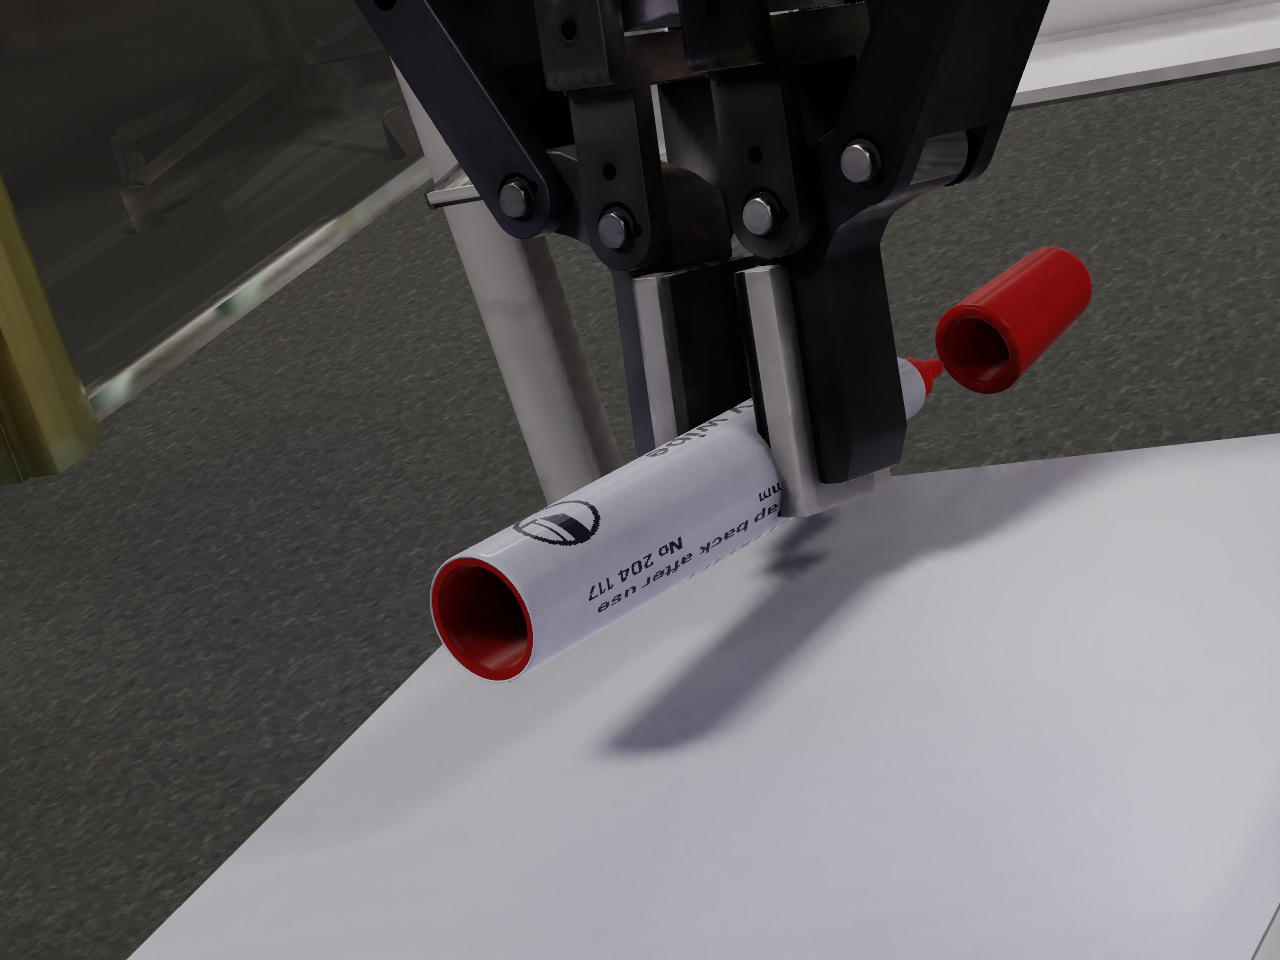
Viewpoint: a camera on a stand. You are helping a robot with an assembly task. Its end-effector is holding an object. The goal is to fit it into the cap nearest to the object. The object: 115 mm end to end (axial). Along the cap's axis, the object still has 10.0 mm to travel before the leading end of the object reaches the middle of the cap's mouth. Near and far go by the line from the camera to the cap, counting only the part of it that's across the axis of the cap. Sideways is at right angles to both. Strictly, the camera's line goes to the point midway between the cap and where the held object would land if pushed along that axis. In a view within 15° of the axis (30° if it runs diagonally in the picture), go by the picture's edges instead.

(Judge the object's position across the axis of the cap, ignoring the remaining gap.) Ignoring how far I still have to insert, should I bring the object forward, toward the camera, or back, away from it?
I should bring it back.
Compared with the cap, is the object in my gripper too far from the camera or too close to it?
It's too close to the camera.
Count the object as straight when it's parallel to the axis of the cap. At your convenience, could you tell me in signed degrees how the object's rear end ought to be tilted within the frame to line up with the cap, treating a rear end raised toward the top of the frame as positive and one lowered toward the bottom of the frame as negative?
-7°
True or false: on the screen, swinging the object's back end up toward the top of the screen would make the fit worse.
True
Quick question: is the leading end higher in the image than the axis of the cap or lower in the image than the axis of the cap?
Higher
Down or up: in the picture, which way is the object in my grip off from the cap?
up
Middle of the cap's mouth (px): [976, 351]
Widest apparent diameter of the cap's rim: 71 px
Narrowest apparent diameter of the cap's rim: 55 px
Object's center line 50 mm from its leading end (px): [761, 463]
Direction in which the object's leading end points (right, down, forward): [0.61, -0.33, 0.72]
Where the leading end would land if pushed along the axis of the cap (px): [973, 336]
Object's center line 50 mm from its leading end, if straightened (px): [776, 502]
